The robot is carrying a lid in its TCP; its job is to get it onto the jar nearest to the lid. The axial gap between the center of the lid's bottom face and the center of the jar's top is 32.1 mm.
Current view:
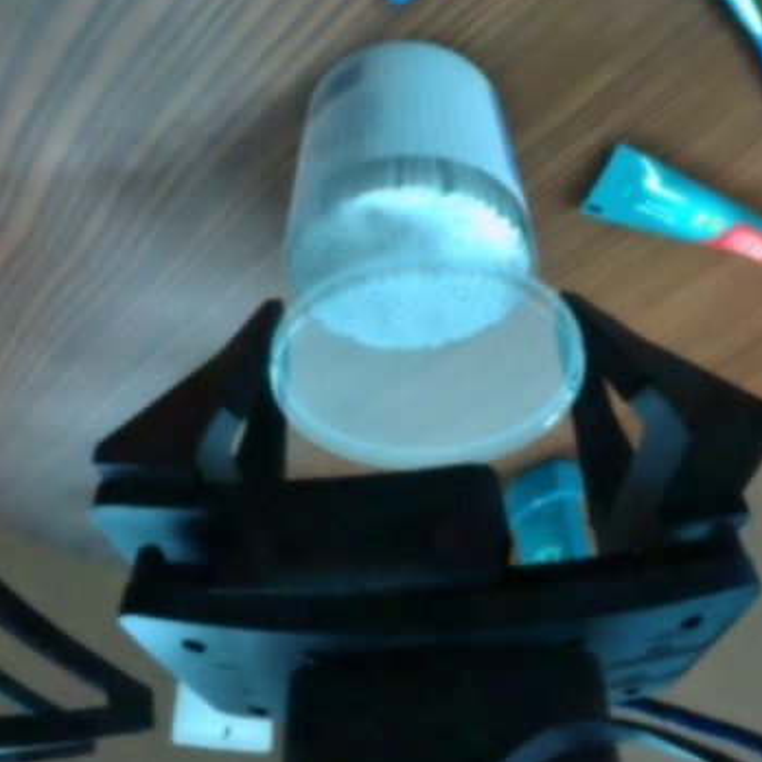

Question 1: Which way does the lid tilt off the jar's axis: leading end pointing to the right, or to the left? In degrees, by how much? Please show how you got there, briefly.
Leading end at (427, 371)
10 mm back along its center line: (429, 402)
If it were straight, that would be at (429, 404)
The difference has a component of 0.5 px to the left
At about 4.04 px/mm, that's 0.5 / 4.04 = 0.1 mm
Its back end leans asin(0.1 / 10) = 1° that way, so its leading end points to the right
Answer: 1° right

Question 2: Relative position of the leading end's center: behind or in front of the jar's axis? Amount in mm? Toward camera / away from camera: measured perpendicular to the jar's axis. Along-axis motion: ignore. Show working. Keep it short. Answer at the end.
Leading end at (427, 371), jar at (411, 280)
Gap along the axis ≈ 32.1 mm
Pushed straight on, it lands at (421, 280)
Its miss has a component of 0.4 px away from the viewer
Scale that way ≈ 2.29 px/mm
Offset = 0.4 / 2.29 = 0.2 mm
Answer: 0.2 mm behind

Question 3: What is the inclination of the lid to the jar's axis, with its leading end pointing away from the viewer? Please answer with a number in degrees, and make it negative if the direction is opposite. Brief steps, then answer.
Leading end at (427, 371)
10 mm back along its center line: (429, 402)
If it were straight, that would be at (429, 404)
The difference has a component of 2.1 px toward the viewer
At about 2.03 px/mm, that's 2.1 / 2.03 = 1.0 mm
Its back end leans asin(1.0 / 10) = 6° that way, so its leading end points away from the viewer
Answer: +6

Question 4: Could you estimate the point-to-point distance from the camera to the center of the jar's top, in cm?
18.6 cm

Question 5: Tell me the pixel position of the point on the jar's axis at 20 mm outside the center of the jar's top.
(414, 334)
